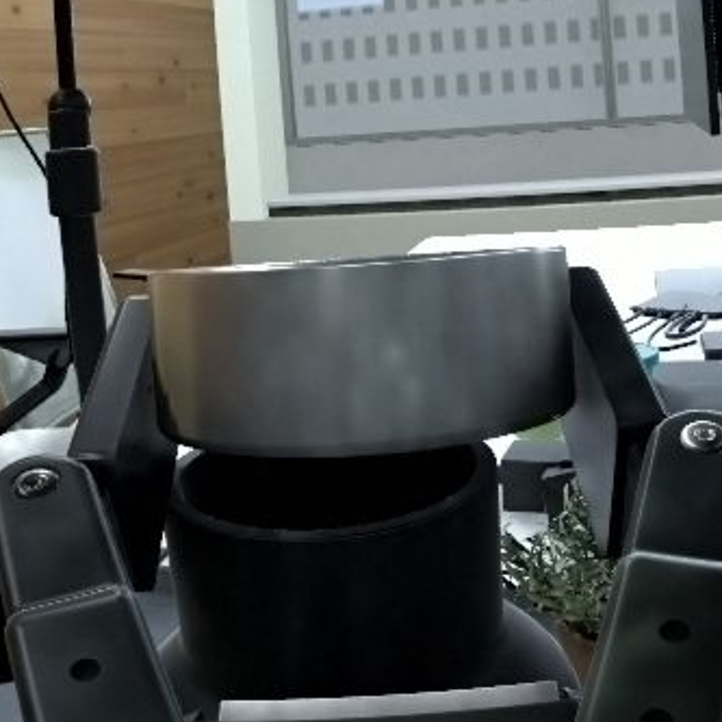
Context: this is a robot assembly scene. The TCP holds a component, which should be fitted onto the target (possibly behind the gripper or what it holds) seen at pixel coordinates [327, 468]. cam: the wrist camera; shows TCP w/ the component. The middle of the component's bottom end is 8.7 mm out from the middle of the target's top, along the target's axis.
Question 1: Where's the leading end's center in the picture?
(368, 420)
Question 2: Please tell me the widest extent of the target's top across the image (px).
340
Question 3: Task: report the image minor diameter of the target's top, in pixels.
122
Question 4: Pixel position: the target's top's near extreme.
(329, 538)
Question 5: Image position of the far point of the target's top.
(325, 416)
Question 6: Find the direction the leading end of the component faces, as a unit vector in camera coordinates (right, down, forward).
[0.07, 0.99, -0.15]
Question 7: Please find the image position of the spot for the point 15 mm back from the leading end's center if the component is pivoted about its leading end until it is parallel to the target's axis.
(359, 314)
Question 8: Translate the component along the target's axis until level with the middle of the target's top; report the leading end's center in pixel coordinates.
(372, 479)
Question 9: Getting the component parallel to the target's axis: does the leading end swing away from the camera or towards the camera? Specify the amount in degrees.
10° away
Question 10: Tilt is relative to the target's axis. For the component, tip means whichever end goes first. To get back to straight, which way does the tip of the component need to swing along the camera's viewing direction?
Away from the camera
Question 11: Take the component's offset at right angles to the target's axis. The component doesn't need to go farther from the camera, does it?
Yes, it does.
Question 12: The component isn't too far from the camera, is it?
No, it isn't.
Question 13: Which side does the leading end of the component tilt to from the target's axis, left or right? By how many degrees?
1° left
